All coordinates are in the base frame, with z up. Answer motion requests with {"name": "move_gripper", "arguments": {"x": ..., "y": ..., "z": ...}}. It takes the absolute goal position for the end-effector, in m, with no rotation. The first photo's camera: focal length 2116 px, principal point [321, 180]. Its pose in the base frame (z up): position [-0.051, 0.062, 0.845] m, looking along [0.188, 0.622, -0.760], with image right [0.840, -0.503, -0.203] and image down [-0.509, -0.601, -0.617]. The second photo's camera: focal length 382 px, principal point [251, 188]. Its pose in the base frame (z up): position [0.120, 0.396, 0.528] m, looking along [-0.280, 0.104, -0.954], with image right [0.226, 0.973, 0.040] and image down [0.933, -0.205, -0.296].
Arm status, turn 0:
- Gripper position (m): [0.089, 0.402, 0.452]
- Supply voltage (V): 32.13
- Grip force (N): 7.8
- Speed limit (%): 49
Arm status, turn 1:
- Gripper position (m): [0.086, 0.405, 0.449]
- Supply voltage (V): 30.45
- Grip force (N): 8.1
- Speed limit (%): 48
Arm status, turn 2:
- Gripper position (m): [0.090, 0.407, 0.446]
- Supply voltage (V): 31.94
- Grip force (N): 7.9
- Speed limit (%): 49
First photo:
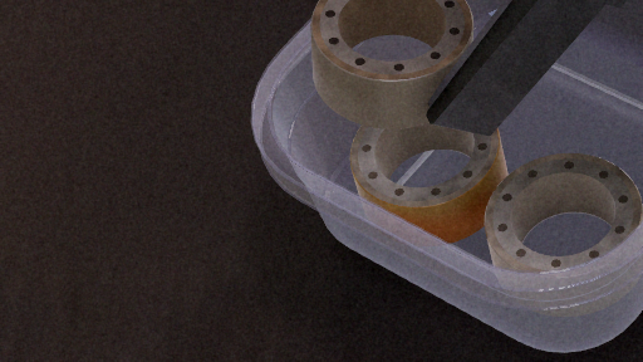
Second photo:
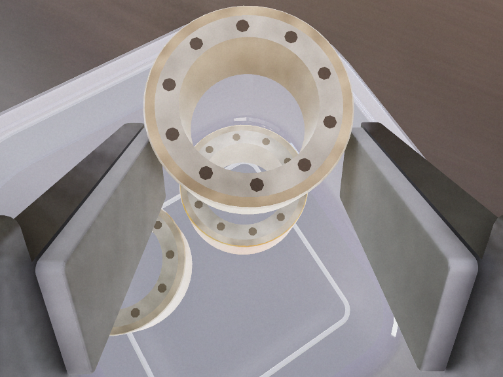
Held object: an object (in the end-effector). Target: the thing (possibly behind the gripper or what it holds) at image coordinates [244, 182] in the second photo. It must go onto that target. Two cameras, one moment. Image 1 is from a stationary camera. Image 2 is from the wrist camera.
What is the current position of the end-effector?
[0.090, 0.407, 0.446]
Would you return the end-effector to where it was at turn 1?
{"name": "move_gripper", "arguments": {"x": 0.086, "y": 0.405, "z": 0.449}}
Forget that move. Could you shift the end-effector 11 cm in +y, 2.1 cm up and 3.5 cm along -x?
{"name": "move_gripper", "arguments": {"x": 0.055, "y": 0.517, "z": 0.467}}
